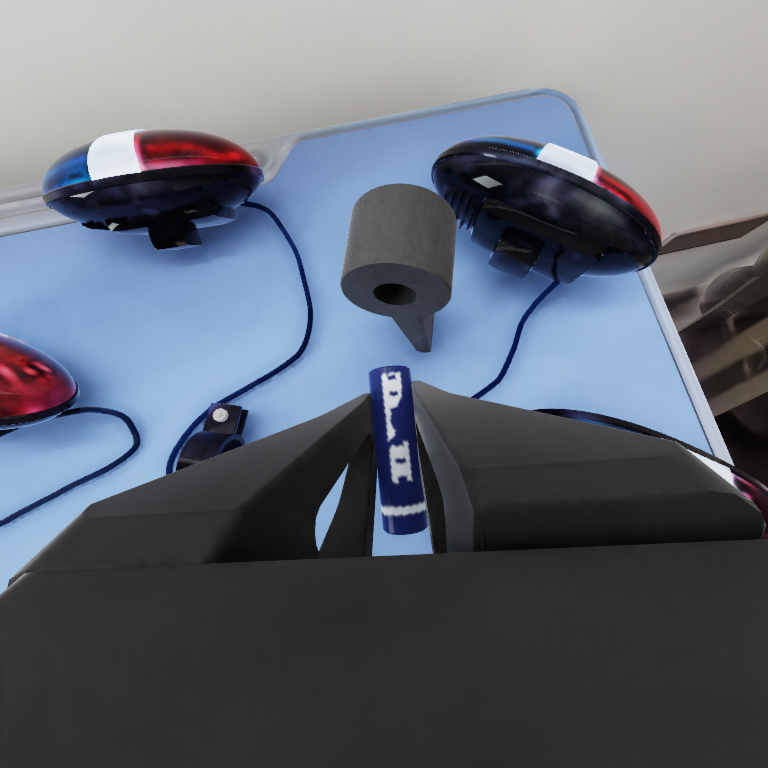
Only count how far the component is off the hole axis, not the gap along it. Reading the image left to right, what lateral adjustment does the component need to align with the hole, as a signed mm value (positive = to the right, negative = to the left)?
-0.8 mm
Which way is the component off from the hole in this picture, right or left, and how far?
Right, 0.8 mm
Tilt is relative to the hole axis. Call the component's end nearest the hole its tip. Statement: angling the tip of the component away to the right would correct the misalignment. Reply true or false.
true
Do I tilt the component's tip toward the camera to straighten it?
No.
